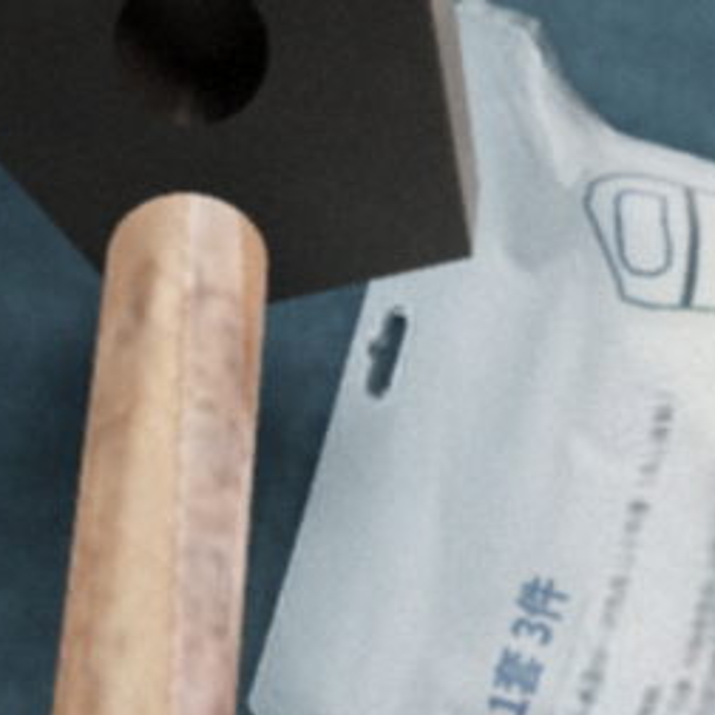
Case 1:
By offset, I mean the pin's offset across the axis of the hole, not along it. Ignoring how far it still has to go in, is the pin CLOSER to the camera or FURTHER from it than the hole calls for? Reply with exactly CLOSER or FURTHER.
CLOSER
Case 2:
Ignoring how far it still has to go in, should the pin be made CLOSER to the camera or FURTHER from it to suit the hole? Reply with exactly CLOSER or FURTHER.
FURTHER
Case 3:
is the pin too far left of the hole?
no
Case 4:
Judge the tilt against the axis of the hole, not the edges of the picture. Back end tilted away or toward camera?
toward
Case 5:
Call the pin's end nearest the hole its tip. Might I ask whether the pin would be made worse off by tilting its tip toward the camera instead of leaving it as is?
No
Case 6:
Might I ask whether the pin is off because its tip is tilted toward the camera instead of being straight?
No
